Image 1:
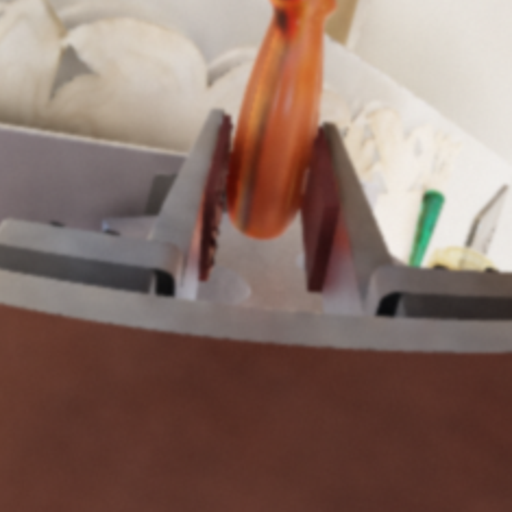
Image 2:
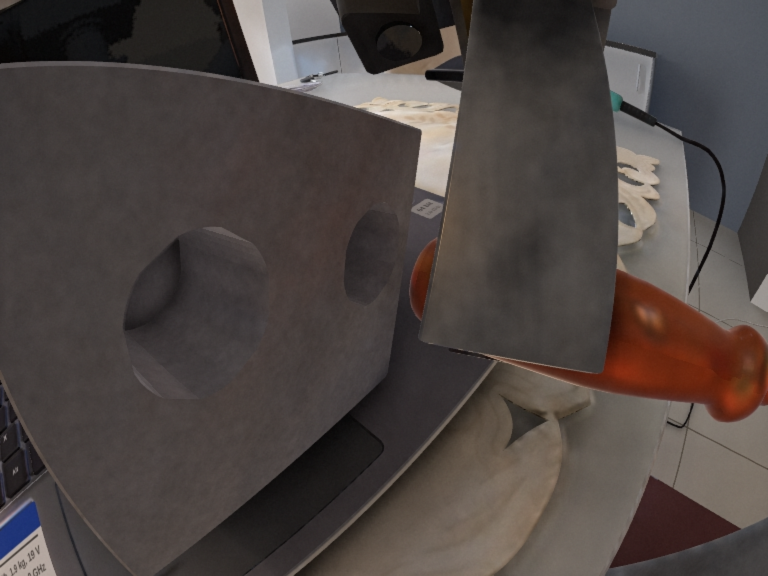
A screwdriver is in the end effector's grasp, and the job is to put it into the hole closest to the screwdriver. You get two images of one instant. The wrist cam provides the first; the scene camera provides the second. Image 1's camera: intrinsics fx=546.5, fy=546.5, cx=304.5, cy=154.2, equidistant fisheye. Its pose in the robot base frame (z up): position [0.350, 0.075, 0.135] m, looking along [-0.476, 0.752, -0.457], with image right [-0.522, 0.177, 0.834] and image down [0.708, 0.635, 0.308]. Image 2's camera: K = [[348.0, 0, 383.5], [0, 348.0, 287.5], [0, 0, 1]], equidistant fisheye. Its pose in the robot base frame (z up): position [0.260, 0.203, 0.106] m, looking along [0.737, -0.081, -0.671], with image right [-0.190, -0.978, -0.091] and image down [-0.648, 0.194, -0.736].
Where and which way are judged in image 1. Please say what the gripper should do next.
Move the screwdriver 11.2 mm left and 3.8 mm toward the camera. Then slide it straight in.
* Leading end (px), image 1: (256, 234)
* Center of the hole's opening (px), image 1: (205, 284)
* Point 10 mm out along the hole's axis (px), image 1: (210, 251)
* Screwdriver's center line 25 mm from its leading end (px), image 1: (274, 142)
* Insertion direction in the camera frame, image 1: [-0.20, 0.94, 0.27]
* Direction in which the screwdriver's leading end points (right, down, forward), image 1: [-0.20, 0.95, 0.26]
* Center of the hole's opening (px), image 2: (374, 255)
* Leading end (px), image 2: (418, 273)
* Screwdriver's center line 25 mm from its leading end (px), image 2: (558, 316)
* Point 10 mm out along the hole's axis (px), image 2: (415, 266)
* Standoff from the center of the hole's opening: 15.3 mm
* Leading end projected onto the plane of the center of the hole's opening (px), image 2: (346, 253)
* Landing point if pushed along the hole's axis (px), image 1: (247, 284)
